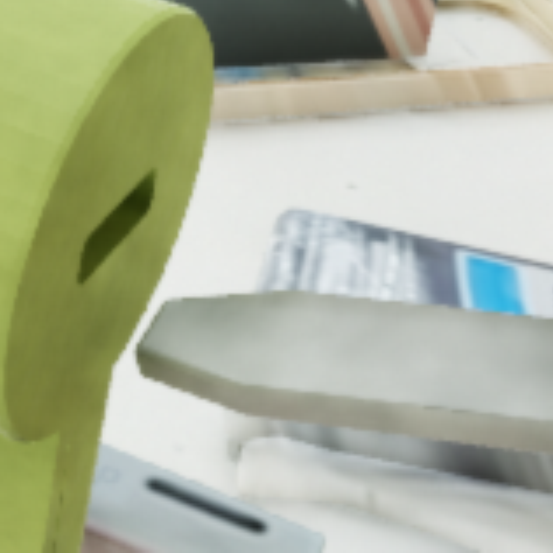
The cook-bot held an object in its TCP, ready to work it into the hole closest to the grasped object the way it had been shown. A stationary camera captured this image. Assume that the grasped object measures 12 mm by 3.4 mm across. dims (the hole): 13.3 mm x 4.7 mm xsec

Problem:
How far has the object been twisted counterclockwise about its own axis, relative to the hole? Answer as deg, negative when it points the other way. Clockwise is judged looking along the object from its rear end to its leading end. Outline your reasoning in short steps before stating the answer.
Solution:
Across its leading end, its midline runs from [130, 368] to [168, 306]
Matched to the hole, that would run from [129, 361] to [169, 313]
So it's rolled about 11° counterclockwise
Answer: 11
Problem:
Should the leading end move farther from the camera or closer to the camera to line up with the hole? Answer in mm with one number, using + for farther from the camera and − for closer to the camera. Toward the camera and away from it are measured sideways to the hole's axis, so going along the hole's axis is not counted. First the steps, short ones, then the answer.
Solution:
Leading end at [150, 336], hole at [118, 224]
Gap along the axis ≈ 4.1 mm
Pushed straight in, it lands at [105, 319]
Its miss has a component of 22.5 px farther from the camera
Scale that way ≈ 3.66 px/mm
Offset = 22.5 / 3.66 = 6.1 mm
Answer: -6.1
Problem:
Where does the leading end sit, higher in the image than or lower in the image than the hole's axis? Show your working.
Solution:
Leading end at [150, 336], hole at [118, 224]
Gap along the axis ≈ 4.1 mm
Pushed straight in, it lands at [105, 319]
Its miss has a component of 92.5 px down in the image
Scale that way ≈ 12.69 px/mm
Offset = 92.5 / 12.69 = 7.3 mm
Answer: Lower
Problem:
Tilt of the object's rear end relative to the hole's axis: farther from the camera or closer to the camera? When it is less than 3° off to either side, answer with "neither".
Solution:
Closer
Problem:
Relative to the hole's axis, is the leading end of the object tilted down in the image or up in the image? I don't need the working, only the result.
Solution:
Down
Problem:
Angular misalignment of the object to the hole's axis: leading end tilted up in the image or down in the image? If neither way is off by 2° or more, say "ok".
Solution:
Down
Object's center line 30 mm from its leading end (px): [504, 377]
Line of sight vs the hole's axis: 72°
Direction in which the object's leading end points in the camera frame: [-0.92, -0.01, 0.39]
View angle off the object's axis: 63°
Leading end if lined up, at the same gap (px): [164, 242]
